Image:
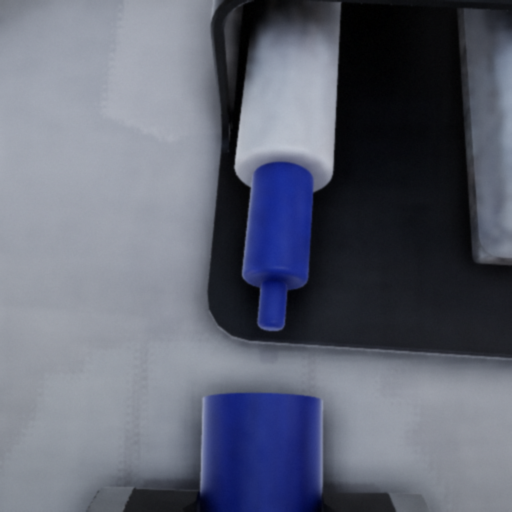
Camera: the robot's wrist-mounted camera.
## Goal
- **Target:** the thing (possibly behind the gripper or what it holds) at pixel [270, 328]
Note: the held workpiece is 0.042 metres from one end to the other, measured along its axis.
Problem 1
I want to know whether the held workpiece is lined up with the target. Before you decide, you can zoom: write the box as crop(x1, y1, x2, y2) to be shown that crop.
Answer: crop(90, 232, 370, 512)
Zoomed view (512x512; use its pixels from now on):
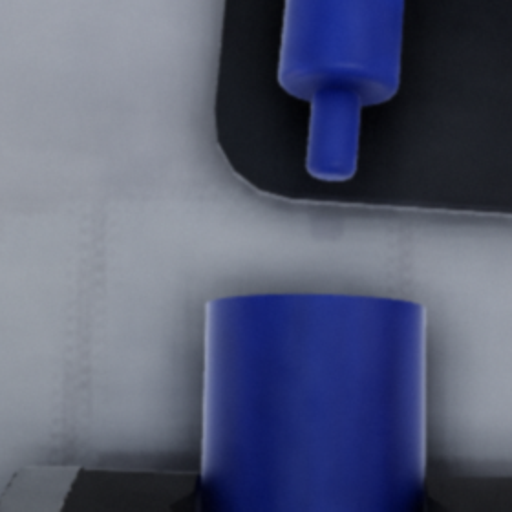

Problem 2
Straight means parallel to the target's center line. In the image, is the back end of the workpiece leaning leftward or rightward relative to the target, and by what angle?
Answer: Rightward, 3°

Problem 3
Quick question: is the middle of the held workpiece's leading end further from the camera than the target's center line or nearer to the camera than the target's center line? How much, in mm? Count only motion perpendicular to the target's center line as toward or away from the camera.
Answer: 3.0 mm further

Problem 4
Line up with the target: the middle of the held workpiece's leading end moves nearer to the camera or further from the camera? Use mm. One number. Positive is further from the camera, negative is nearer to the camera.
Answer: -3.0
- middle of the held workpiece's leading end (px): (315, 307)
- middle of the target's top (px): (330, 177)
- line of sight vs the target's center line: 77°
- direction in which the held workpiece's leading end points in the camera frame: [0.02, -0.94, 0.35]
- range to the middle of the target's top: 9.1 cm
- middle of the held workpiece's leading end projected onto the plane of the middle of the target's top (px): (323, 184)
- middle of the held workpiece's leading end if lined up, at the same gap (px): (322, 304)
